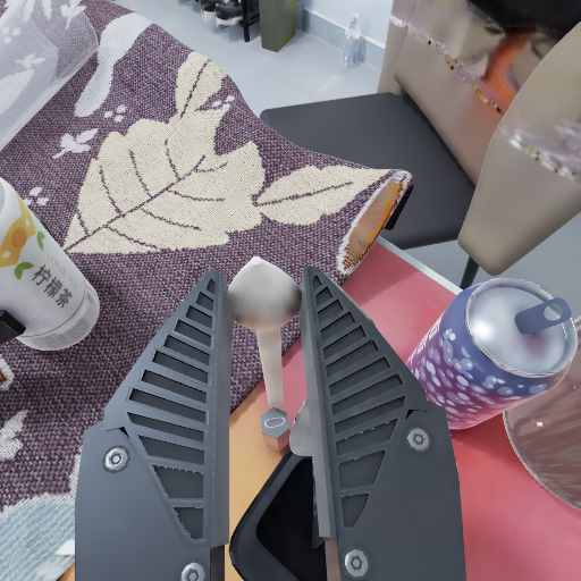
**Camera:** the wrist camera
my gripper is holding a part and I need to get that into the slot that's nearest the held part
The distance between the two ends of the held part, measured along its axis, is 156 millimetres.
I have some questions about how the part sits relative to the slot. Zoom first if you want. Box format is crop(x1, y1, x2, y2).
crop(190, 340, 310, 460)
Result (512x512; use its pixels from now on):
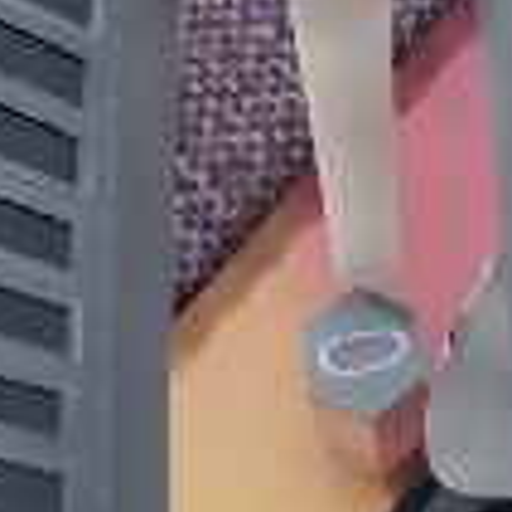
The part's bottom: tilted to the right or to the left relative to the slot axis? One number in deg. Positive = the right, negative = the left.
0.2
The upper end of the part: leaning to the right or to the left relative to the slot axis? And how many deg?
0.2° left
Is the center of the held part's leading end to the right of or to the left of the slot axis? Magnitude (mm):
0.8 mm right
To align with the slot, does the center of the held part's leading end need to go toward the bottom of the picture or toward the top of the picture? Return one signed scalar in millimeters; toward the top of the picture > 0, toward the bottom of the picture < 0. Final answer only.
-9.4
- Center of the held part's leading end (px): (369, 275)
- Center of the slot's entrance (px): (363, 352)
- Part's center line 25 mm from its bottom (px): (363, 227)
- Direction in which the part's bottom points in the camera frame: [0.00, 0.48, 0.88]
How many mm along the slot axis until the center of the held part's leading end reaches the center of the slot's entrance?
Can't tell exactly when looking along the axis: roughly 0 to 12 mm. A look from the side would help.
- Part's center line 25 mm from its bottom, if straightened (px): (364, 227)
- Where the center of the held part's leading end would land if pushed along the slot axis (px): (370, 281)
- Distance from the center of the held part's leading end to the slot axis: 9.5 mm
